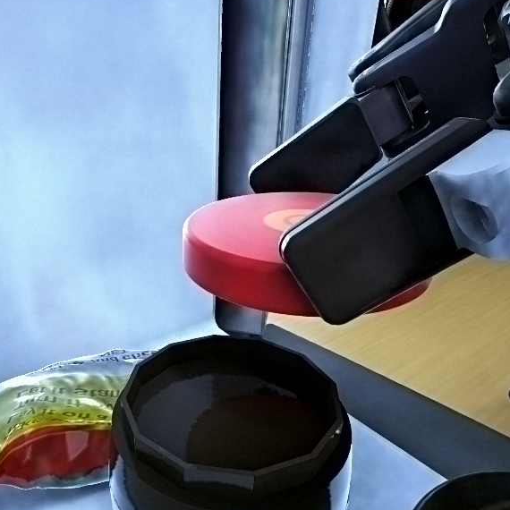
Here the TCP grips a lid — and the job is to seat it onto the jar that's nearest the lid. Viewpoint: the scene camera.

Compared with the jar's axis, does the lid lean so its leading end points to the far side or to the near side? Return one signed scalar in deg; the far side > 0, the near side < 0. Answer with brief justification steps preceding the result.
Leading end at [300, 260]
10 mm back along its center line: [304, 224]
If it were straight, that would be at [304, 224]
The difference has a component of 0.1 px to the near side
At about 1.15 px/mm, that's 0.1 / 1.15 = 0.1 mm
Its top leans asin(0.1 / 10) = 1° that way, so its leading end points to the far side
Answer: 1
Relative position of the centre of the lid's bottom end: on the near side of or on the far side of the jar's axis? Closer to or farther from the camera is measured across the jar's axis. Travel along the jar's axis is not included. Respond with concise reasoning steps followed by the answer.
Leading end at [300, 260], jar at [229, 390]
Gap along the axis ≈ 28.0 mm
Pushed straight on, it lands at [289, 347]
Its miss has a component of 49.1 px to the far side
Scale that way ≈ 2.01 px/mm
Offset = 49.1 / 2.01 = 24.4 mm
Answer: Far side
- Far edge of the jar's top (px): [239, 335]
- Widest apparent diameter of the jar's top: 221 px
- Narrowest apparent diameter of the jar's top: 138 px
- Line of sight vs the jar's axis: 52°
